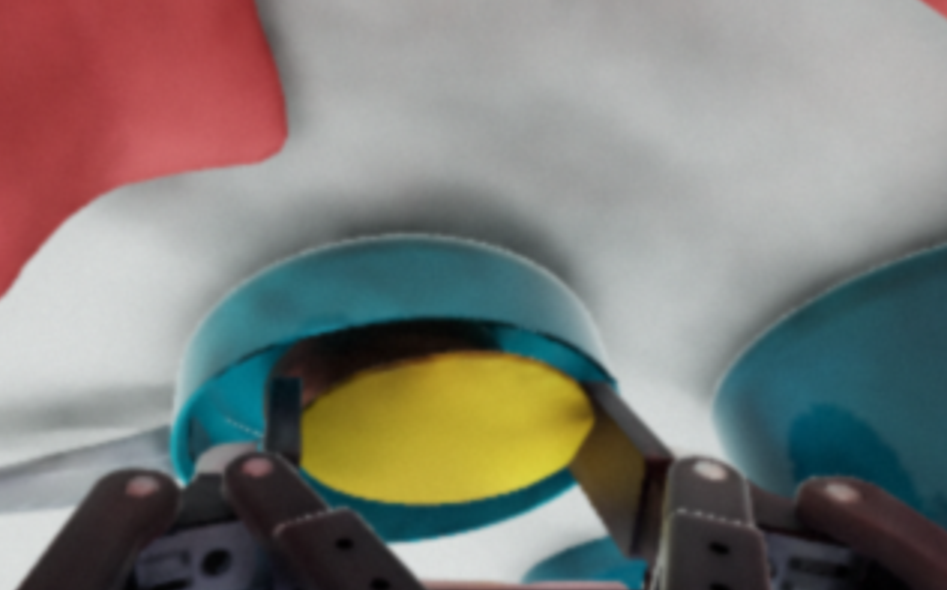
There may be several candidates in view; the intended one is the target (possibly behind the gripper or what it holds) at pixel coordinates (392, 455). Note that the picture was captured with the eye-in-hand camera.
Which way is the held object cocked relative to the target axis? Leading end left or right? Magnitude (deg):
Right, 2.4°
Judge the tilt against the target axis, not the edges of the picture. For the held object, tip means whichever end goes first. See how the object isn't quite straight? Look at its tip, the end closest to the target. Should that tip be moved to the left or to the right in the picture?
Left
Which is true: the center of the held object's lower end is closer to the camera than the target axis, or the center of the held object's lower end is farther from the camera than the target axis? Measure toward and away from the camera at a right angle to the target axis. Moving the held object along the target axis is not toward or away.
Closer
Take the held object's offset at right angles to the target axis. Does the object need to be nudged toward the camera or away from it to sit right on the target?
Away from it
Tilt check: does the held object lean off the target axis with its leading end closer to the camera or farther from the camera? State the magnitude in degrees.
Closer, 0.8°
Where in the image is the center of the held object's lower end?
(438, 433)
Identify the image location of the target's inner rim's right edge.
(615, 428)
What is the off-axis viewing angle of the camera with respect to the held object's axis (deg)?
61.6°
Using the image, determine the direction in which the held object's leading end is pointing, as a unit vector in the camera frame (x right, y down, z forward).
[0.00, -0.81, 0.58]
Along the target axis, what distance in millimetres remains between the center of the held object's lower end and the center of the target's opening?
8 mm
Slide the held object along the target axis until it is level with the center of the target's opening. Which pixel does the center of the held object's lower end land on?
(433, 403)
